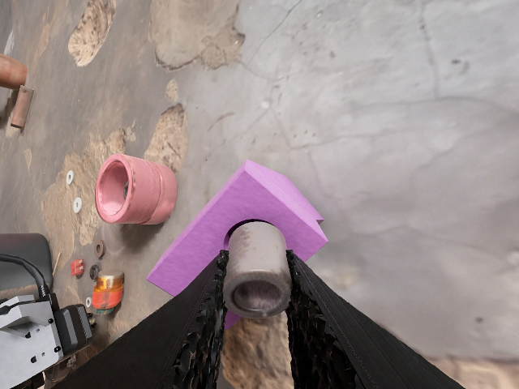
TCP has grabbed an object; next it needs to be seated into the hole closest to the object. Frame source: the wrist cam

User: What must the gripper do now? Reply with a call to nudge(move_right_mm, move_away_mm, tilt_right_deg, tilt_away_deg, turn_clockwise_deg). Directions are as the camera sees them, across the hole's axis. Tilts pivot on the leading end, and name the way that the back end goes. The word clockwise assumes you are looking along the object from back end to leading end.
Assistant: nudge(-1.6, 5.3, 0, -9, 0)
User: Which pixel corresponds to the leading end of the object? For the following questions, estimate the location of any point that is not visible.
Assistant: (257, 243)
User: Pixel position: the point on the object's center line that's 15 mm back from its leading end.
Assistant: (257, 267)
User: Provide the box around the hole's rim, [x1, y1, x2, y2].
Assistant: [223, 218, 284, 271]
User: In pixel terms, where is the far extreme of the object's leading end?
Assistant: (257, 264)
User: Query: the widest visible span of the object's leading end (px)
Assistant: 56
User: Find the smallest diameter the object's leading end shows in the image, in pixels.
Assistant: 43
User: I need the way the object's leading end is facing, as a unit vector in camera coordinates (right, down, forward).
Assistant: [-0.01, -0.48, 0.88]
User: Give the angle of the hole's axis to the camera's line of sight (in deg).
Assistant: 33
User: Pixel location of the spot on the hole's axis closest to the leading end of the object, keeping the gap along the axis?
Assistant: (253, 253)
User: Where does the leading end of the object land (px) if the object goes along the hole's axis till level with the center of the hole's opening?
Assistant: (257, 237)
